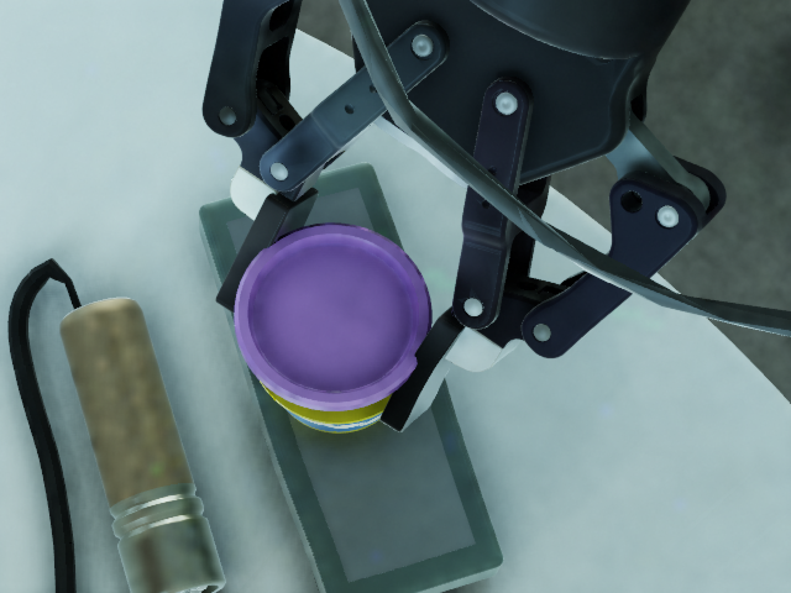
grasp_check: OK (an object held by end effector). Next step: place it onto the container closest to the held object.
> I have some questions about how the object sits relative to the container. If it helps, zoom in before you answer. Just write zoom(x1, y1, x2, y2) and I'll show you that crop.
zoom(170, 60, 570, 460)
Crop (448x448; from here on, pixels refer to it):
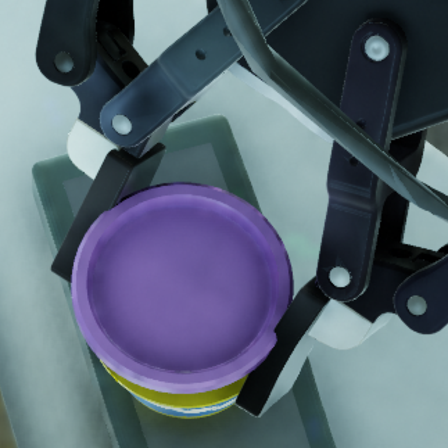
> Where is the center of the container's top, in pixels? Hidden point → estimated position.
[187, 310]
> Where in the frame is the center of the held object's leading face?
[181, 290]
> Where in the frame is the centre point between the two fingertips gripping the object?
[165, 336]
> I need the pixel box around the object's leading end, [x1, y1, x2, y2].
[71, 188, 291, 394]
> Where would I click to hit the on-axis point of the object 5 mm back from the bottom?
[183, 284]
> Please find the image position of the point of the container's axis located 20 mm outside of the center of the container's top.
[187, 290]
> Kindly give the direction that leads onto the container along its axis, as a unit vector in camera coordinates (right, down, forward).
[-0.02, 0.24, 0.97]
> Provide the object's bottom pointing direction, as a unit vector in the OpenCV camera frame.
[-0.07, 0.31, 0.95]
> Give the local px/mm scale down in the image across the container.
4.1
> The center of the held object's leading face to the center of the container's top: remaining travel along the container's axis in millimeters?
Can't tell exactly from nearly end-on: about 0 to 81 mm. A side view would settle it.
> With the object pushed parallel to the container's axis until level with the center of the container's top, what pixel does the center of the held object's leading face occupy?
[182, 310]
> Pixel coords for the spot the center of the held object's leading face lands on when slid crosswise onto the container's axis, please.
[187, 290]
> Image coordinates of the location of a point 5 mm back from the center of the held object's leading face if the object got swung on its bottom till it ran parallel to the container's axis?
[181, 285]
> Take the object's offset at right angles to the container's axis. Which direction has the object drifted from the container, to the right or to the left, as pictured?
It has drifted to the left.
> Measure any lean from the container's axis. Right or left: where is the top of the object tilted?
right
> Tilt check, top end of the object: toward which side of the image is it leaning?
Right
